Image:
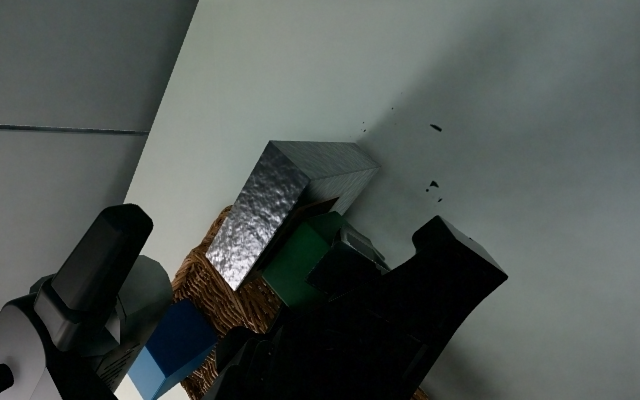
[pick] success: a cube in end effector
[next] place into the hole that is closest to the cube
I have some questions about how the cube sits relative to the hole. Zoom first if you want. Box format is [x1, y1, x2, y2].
[200, 160, 360, 320]
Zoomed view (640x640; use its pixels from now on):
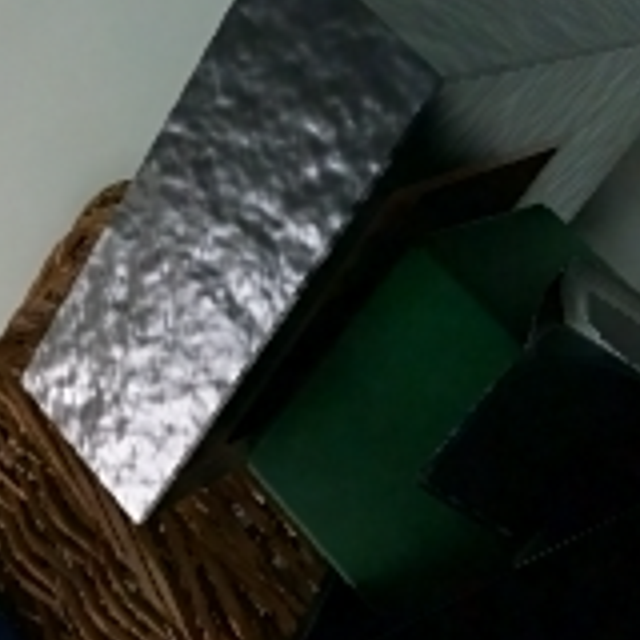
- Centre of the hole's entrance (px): (401, 287)
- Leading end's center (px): (400, 319)
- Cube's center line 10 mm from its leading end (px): (441, 361)
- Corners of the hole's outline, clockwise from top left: (393, 203), (562, 144), (407, 346), (221, 448)
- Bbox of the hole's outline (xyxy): [221, 144, 562, 448]
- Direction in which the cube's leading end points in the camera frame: [-0.69, -0.67, 0.26]
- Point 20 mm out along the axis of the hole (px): (488, 376)
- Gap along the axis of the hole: 1.2 mm
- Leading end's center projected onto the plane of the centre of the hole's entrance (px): (395, 314)
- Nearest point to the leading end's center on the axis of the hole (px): (406, 292)
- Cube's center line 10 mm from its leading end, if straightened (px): (441, 361)
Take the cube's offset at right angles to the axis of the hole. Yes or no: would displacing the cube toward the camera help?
Yes
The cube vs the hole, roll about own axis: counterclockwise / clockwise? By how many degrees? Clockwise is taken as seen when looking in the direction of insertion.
7.1° clockwise
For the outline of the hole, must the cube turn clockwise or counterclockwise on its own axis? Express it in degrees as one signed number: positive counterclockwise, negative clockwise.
7.1
